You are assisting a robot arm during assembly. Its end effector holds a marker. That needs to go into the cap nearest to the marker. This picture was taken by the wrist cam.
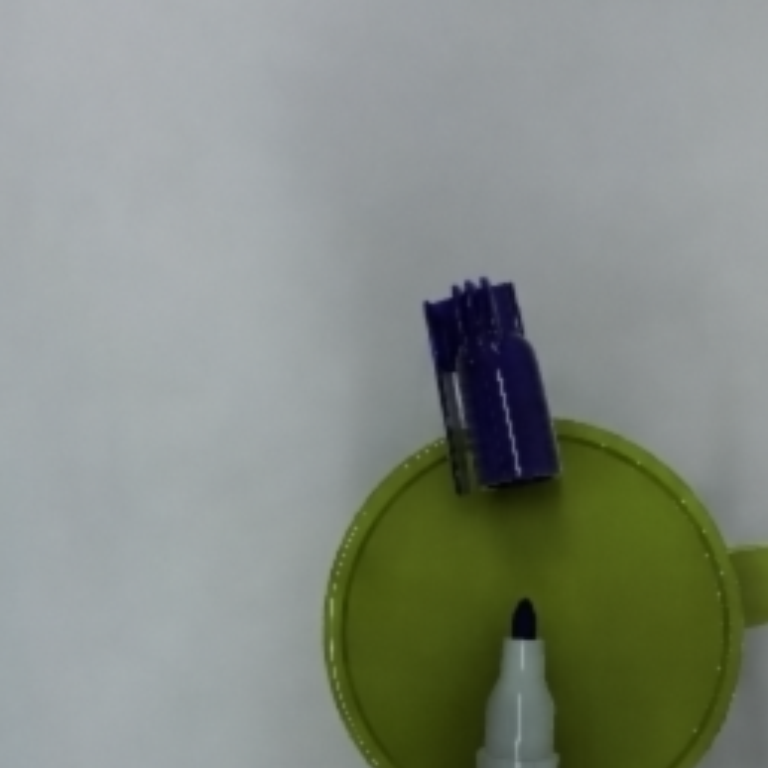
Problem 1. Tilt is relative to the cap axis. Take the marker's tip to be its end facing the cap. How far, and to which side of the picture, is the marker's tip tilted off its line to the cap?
12° to the right
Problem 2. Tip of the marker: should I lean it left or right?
Left.
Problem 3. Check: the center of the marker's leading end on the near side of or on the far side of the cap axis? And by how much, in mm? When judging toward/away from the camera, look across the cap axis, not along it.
Can't tell exactly from this view: somewhere between 10 mm to the near side and 13 mm to the far side. A closer look or another angle would help.
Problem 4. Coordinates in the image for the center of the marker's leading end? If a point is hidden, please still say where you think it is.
x=525, y=597
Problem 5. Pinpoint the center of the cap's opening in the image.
x=521, y=482
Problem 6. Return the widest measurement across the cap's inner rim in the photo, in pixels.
73 px
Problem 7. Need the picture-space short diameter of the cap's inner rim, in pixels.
7 px
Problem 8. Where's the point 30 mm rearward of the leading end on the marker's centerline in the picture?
x=517, y=760
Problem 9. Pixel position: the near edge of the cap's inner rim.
x=520, y=478
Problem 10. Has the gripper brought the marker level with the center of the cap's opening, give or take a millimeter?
No
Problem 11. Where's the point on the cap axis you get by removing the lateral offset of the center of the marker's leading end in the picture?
x=541, y=595
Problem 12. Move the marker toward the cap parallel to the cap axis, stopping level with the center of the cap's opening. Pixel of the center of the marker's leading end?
x=504, y=484
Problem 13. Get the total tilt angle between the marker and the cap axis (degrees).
12°
